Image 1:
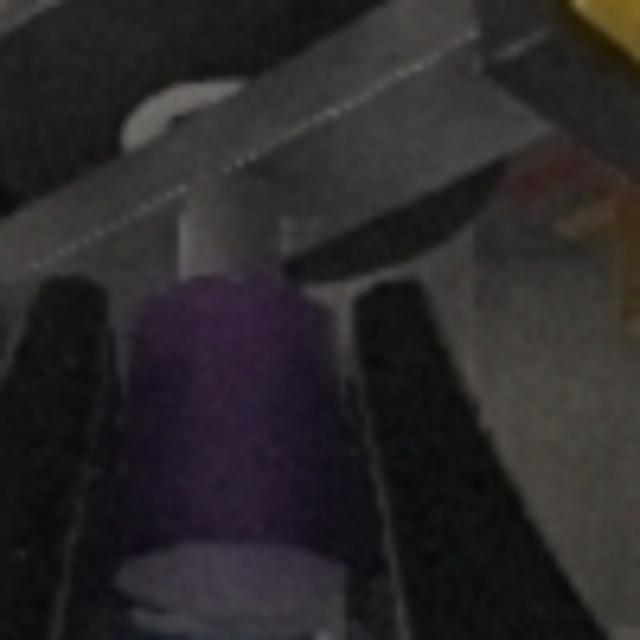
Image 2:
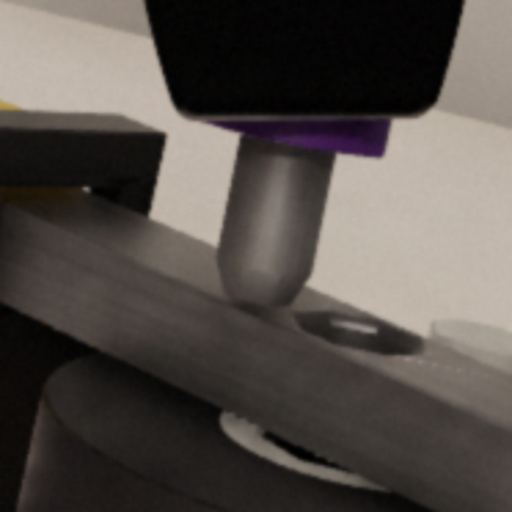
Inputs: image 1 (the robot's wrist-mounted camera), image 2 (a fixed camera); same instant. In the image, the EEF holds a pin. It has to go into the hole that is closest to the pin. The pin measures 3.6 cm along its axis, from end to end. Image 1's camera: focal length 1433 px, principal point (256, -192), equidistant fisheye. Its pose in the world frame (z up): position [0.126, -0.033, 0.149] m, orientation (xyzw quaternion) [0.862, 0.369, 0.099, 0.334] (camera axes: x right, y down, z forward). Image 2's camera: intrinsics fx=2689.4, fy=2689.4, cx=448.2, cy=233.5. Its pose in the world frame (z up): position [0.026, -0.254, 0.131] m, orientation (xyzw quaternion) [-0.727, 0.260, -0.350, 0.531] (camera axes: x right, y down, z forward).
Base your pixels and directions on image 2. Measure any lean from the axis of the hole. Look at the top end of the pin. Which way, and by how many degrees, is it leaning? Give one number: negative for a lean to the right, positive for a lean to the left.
+1.8°

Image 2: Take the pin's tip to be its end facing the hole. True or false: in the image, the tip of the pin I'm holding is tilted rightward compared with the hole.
True

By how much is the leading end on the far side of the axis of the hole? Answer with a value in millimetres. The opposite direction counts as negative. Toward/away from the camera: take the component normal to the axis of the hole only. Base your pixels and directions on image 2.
-0.4

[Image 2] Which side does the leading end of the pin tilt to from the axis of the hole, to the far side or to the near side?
near side

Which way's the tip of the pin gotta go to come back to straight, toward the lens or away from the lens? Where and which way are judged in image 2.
Away

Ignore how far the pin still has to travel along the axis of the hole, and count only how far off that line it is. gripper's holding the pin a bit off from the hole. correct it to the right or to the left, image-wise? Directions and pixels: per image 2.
to the right

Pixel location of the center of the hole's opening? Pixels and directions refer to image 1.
(228, 231)

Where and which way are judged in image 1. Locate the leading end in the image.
(230, 185)

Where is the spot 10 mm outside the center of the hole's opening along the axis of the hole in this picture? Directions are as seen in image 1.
(218, 327)

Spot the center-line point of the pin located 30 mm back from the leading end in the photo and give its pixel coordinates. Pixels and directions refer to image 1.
(232, 508)

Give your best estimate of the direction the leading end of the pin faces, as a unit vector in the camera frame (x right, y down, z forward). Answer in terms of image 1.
[-0.01, -0.63, 0.77]

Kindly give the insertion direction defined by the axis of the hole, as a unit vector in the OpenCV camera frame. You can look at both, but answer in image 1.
[0.08, -0.65, 0.76]

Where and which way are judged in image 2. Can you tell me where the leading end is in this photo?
(257, 300)

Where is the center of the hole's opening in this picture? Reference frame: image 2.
(359, 333)

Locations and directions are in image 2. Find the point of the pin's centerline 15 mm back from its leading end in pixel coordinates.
(292, 125)

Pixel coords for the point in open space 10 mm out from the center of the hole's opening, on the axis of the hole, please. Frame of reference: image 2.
(386, 219)

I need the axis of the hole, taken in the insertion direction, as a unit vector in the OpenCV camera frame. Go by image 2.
[-0.23, 0.95, 0.19]

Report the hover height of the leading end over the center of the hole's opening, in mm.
0.9 mm

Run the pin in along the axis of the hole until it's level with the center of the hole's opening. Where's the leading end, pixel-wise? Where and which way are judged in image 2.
(255, 310)

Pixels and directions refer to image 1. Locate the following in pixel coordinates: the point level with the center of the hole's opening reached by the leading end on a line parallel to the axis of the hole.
(231, 176)

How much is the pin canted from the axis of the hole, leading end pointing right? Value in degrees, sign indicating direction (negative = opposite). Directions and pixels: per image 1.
-5.1
